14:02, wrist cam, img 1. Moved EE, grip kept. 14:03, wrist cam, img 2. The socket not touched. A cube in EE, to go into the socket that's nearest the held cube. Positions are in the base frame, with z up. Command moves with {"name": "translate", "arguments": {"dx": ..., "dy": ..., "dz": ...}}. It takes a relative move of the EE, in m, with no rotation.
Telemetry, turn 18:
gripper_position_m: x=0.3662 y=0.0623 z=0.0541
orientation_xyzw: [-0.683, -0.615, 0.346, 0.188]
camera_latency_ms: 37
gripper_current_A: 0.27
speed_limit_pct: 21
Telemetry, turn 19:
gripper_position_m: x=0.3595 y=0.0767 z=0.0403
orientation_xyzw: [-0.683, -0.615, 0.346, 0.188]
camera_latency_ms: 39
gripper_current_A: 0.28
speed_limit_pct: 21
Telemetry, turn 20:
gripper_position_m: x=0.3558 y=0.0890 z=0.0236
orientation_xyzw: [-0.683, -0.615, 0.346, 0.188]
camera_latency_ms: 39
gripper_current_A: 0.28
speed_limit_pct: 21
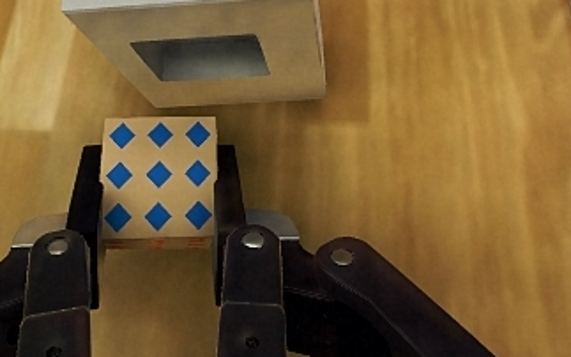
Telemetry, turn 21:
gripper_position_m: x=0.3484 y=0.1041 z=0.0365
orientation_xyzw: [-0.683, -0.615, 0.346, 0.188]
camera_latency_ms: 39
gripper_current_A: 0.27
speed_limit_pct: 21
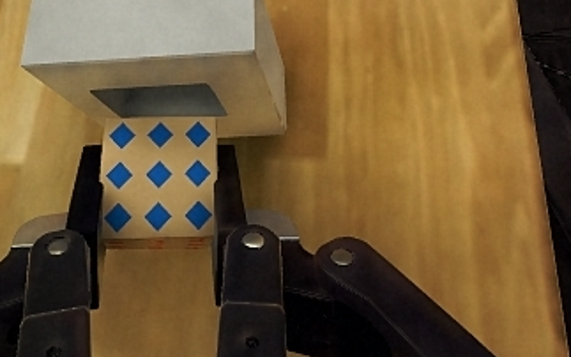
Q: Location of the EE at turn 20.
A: x=0.3558 y=0.0890 z=0.0236
